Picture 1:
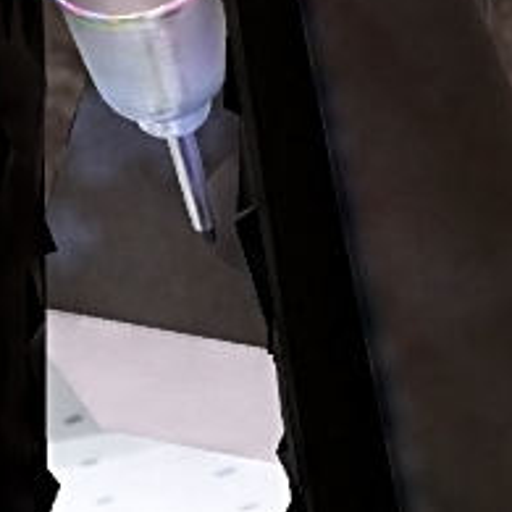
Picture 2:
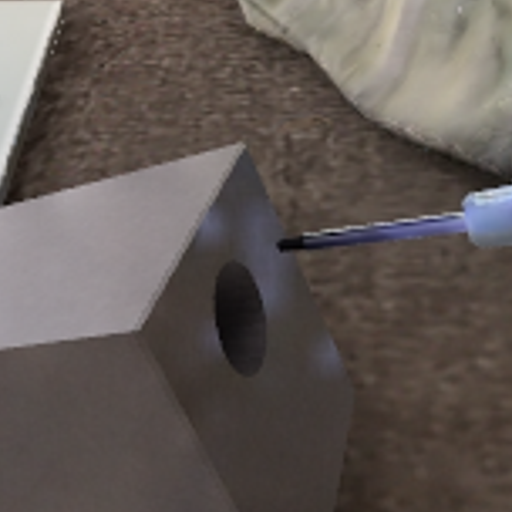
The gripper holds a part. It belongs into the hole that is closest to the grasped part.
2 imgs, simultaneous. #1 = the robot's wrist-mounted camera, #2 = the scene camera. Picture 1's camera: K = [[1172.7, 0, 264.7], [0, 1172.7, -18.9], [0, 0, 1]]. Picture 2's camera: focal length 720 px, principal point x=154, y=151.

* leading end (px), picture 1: x=209, y=239
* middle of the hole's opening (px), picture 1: x=273, y=208
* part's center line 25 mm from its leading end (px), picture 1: x=159, y=58
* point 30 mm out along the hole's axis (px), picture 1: x=255, y=29
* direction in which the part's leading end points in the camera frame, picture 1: [0.09, 0.63, 0.77]
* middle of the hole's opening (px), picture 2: x=241, y=317
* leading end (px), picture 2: x=276, y=246
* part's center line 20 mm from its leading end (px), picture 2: x=478, y=220
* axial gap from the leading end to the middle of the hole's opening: 5.4 mm
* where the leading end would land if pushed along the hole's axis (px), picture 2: x=231, y=254
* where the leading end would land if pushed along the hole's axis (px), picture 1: x=214, y=263
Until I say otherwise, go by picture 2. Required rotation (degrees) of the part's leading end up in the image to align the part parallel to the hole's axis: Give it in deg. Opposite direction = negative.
-2.7
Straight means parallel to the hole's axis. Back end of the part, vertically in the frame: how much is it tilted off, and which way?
2.7°, down
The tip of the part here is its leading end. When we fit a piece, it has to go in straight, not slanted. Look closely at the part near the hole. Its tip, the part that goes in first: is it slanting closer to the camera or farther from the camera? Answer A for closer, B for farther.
A
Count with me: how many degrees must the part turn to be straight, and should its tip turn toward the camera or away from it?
6.0 degrees, away from the camera.
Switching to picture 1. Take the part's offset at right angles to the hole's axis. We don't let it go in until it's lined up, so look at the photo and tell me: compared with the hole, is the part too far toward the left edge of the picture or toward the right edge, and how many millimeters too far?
Toward the left edge, 5.7 mm
